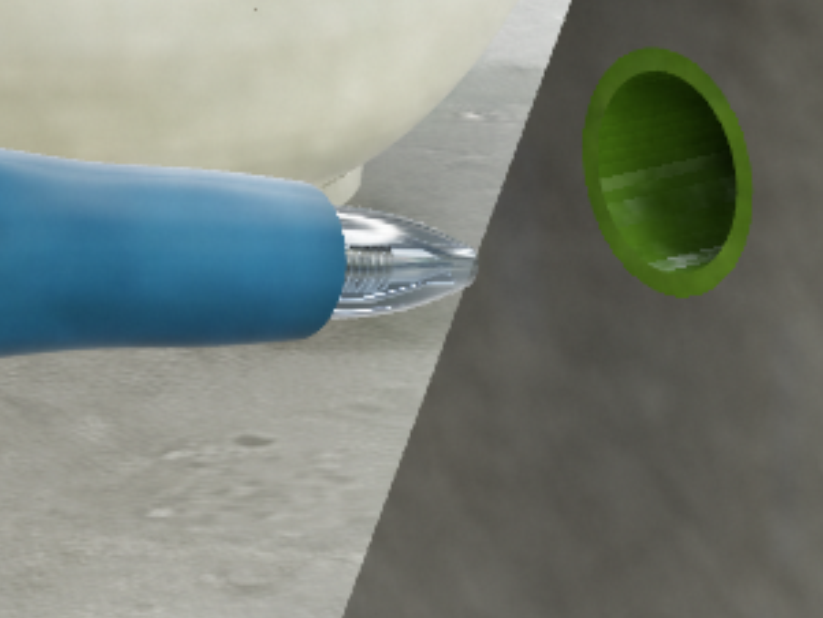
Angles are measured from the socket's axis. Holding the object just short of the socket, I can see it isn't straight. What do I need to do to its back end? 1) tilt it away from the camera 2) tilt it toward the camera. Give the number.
1
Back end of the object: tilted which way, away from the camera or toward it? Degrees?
Toward the camera, 4°
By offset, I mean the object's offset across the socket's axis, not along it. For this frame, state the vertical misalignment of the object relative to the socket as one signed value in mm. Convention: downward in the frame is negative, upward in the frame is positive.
-3 mm
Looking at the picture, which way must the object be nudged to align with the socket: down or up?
Up
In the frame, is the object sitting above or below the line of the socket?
Below
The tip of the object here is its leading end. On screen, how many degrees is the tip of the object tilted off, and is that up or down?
11°, down
